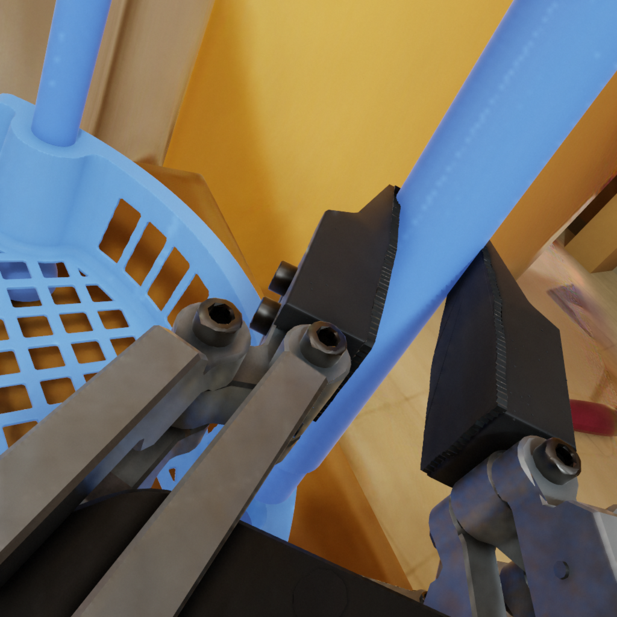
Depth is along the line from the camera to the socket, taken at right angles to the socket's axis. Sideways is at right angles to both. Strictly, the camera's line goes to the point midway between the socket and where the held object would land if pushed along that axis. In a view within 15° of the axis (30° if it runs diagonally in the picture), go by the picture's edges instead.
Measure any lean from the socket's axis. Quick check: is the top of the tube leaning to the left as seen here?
Yes.
